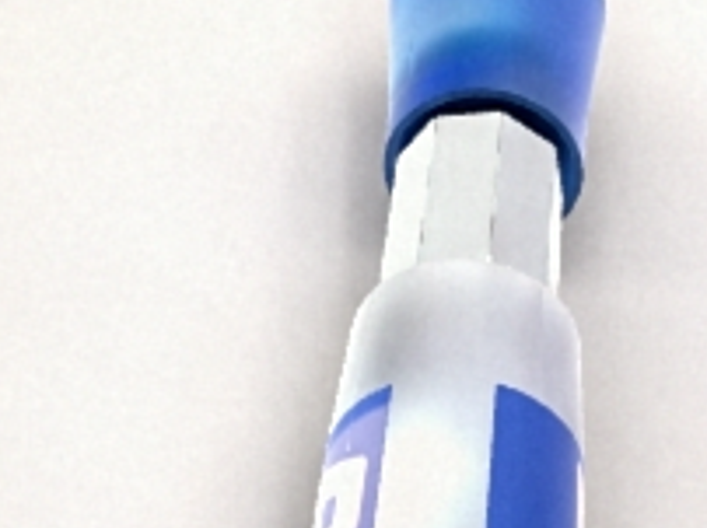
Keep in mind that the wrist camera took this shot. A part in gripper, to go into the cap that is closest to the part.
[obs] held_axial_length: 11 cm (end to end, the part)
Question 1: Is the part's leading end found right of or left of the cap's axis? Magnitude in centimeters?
0.02 cm left

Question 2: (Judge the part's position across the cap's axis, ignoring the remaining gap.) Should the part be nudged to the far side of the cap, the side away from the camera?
Yes

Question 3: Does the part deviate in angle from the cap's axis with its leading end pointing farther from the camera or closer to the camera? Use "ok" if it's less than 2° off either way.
ok

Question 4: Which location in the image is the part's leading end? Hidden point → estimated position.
x=480, y=178

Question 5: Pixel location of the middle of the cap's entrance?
x=483, y=172

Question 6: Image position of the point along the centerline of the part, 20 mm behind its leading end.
x=464, y=356

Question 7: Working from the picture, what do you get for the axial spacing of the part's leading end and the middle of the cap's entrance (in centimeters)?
0.29

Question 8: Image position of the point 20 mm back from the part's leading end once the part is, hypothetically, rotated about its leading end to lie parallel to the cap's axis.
x=464, y=352

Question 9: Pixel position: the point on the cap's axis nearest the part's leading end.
x=481, y=194

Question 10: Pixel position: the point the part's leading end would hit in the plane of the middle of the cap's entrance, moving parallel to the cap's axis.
x=482, y=156
